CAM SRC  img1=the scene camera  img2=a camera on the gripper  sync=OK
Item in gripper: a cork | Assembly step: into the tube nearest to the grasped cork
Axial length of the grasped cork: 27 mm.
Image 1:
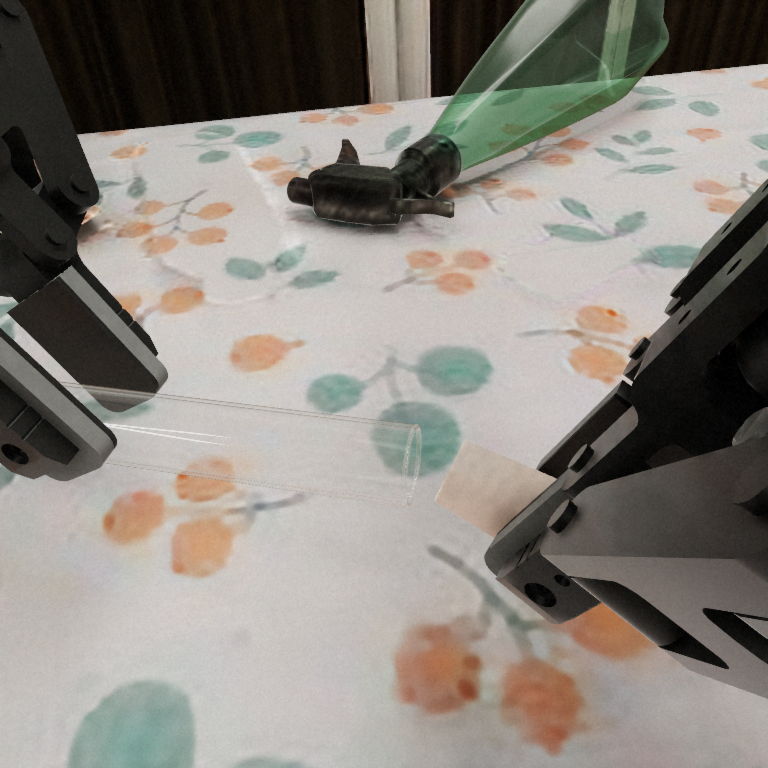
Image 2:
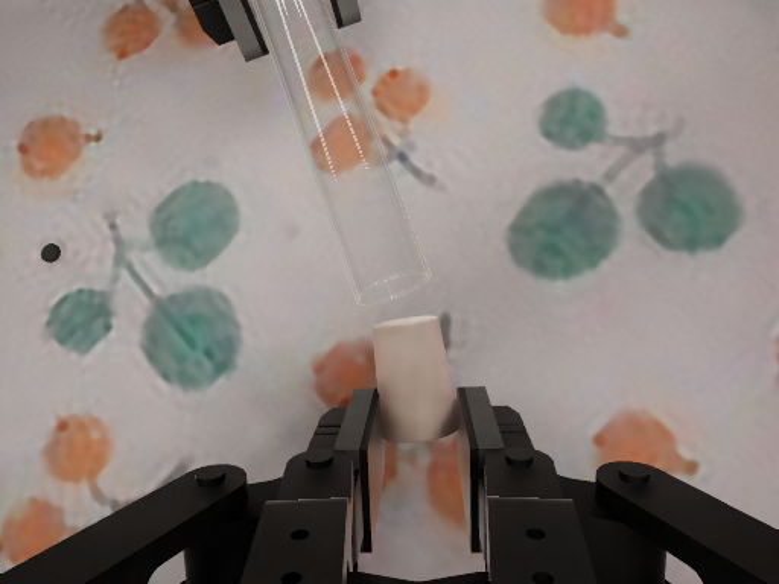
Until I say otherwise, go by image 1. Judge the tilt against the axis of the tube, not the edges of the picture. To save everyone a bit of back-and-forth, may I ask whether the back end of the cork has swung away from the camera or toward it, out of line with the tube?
Away
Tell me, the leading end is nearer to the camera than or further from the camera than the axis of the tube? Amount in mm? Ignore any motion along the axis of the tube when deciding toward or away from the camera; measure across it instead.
Nearer, 0.5 mm
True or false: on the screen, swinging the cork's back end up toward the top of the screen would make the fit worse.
False
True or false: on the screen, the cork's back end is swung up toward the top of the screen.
False
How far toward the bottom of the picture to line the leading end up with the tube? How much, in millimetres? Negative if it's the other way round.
0.2
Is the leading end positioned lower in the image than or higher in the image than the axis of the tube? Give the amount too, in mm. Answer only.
Higher, 0.2 mm
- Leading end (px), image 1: (449, 469)
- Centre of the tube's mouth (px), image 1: (414, 466)
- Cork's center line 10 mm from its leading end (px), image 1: (488, 490)
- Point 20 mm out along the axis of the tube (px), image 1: (500, 477)
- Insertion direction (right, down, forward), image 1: [-0.97, -0.11, 0.21]
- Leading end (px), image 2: (404, 320)
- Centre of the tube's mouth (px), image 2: (394, 289)
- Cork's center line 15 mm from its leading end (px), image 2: (414, 382)
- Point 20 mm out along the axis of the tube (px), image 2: (422, 367)
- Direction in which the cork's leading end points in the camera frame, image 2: [-0.15, -0.99, -0.06]
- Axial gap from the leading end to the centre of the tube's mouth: 8.3 mm
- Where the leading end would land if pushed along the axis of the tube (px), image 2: (393, 289)
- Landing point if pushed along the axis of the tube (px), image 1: (414, 465)
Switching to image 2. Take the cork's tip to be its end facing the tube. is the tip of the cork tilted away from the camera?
no
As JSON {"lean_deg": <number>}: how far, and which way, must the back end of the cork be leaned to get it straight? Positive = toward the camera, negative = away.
{"lean_deg": 17}
